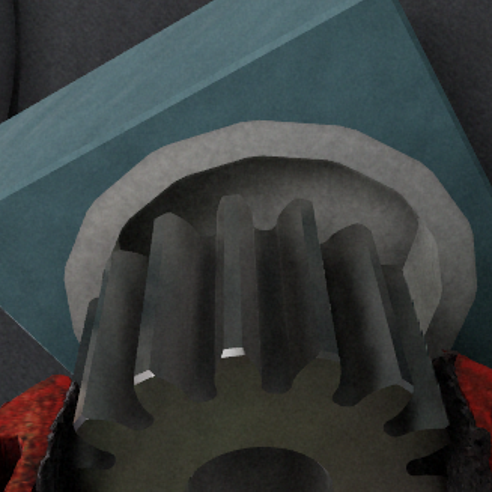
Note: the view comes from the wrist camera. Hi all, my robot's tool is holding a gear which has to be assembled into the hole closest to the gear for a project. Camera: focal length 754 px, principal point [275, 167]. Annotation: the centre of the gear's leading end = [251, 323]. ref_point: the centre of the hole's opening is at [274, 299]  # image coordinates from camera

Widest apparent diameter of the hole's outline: 337 px
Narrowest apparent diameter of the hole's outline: 254 px
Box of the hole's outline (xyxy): [103, 157, 439, 413]
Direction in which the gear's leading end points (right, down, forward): [-0.06, -0.54, 0.84]
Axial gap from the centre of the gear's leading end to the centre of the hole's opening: 4.0 mm
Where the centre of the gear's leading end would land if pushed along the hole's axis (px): [250, 303]
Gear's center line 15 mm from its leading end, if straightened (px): [255, 415]
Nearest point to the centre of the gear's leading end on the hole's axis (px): [275, 320]
